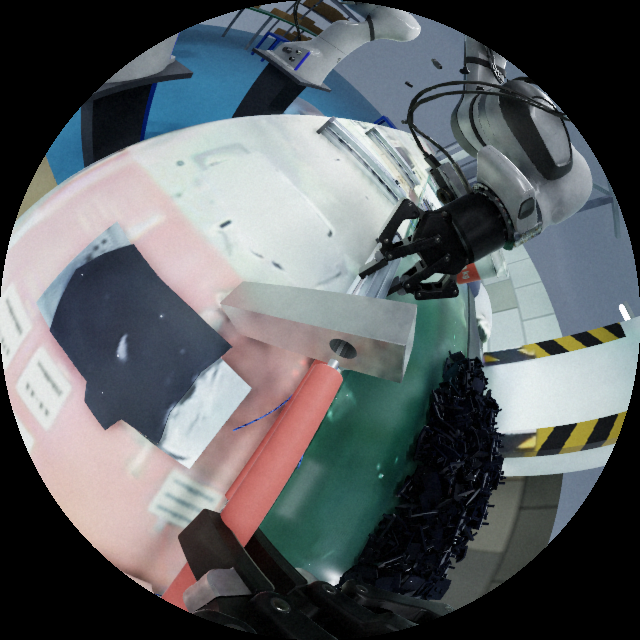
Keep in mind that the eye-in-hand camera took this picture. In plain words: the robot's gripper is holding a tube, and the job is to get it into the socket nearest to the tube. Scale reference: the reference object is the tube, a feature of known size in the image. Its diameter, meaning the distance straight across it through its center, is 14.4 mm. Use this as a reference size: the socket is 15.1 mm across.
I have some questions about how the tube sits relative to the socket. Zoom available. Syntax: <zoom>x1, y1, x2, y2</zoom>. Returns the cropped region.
<zoom>230, 290, 420, 480</zoom>
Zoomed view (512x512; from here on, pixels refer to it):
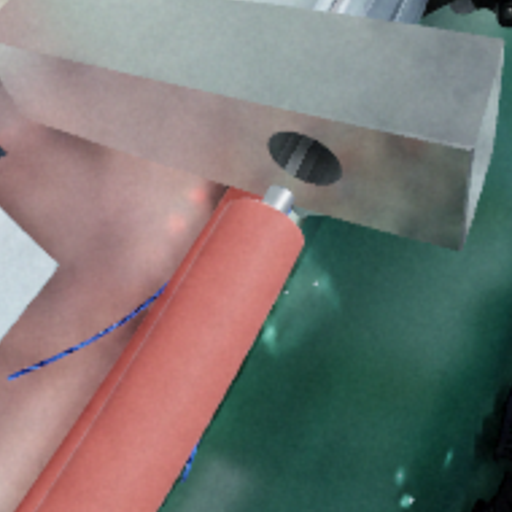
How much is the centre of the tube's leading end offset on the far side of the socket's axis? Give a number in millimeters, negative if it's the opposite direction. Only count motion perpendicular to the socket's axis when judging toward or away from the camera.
-3.2
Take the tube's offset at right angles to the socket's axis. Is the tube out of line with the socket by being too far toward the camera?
Yes
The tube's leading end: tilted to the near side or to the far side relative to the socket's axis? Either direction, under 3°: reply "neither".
neither
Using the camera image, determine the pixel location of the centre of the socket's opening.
(304, 159)
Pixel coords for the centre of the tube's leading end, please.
(282, 192)
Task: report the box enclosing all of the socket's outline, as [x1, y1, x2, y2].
[267, 131, 342, 185]
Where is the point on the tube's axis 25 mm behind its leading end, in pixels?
(214, 315)
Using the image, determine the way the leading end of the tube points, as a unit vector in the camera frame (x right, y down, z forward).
[0.45, -0.68, 0.58]
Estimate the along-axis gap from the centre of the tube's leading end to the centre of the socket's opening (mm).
10.0
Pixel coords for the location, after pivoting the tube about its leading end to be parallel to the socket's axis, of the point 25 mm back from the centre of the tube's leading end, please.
(212, 314)
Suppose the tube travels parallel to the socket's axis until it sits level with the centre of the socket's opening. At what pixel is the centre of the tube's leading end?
(306, 150)
